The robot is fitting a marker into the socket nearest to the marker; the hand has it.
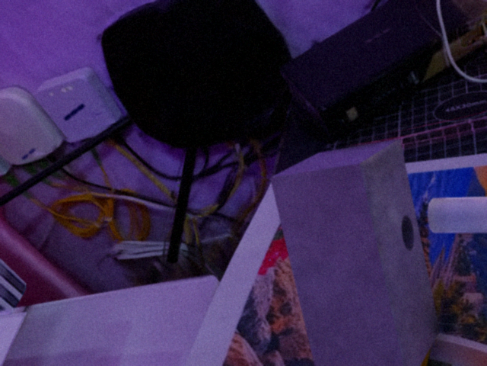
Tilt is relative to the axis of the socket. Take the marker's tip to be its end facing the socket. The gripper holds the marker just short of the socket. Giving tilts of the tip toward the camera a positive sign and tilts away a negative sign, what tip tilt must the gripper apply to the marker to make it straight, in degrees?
-5.0°
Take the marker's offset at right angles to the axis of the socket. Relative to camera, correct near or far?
Far
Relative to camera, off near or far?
Near
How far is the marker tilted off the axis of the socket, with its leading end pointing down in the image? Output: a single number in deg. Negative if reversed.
-4.9
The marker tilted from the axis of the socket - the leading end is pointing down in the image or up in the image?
up
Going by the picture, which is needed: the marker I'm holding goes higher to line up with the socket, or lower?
lower
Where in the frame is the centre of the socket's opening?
(407, 232)
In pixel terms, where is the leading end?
(430, 215)
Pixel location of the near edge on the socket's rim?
(401, 233)
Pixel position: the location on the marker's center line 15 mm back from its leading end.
(469, 214)
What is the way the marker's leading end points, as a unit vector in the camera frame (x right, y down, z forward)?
[-0.89, 0.04, 0.46]
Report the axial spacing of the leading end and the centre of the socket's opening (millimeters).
12.2 mm
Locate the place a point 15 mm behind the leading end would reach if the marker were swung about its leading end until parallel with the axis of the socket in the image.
(468, 211)
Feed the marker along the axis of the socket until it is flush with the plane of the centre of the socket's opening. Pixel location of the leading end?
(400, 218)
